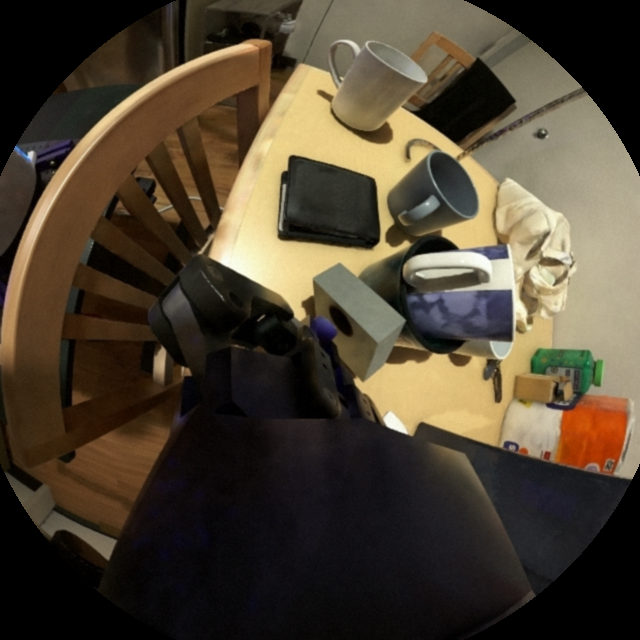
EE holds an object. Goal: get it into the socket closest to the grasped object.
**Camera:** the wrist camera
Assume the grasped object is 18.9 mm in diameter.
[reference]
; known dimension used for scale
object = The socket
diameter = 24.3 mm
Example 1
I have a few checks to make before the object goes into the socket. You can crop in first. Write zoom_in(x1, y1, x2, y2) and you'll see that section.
zoom_in(280, 280, 380, 380)
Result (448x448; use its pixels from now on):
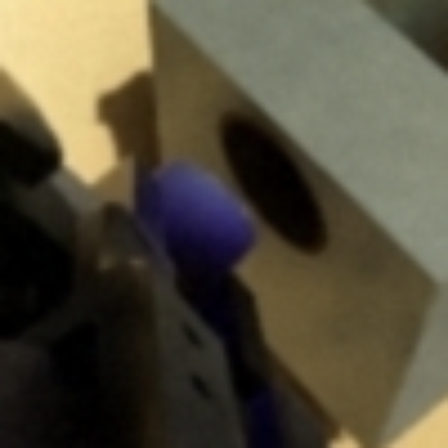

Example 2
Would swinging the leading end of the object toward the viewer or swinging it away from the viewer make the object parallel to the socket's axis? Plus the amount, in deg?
toward, 4°

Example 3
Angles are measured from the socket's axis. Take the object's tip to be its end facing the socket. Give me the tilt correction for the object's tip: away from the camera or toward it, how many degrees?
Toward the camera, 4°

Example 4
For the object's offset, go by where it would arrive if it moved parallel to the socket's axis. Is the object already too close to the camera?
Yes

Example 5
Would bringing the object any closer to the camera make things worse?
Yes

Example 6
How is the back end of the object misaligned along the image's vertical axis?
Tilted down

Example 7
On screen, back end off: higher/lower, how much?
Lower, 11°

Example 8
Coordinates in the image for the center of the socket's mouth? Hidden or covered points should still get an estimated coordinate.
(270, 184)

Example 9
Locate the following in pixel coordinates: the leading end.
(210, 204)

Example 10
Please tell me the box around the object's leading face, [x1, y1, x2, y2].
[164, 157, 258, 249]

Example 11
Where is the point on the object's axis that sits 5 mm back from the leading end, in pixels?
(189, 226)

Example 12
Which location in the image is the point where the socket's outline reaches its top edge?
(228, 122)

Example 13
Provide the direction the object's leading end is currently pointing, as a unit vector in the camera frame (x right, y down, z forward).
[0.65, -0.66, 0.38]

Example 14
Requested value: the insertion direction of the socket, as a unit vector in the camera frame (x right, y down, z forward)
[0.79, -0.53, 0.30]

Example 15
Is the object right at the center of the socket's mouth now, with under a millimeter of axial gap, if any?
no

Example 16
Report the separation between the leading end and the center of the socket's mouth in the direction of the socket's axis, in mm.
12.5 mm

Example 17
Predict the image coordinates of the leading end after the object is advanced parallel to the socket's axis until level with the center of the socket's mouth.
(272, 162)

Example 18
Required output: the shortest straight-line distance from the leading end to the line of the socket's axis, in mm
6.6 mm
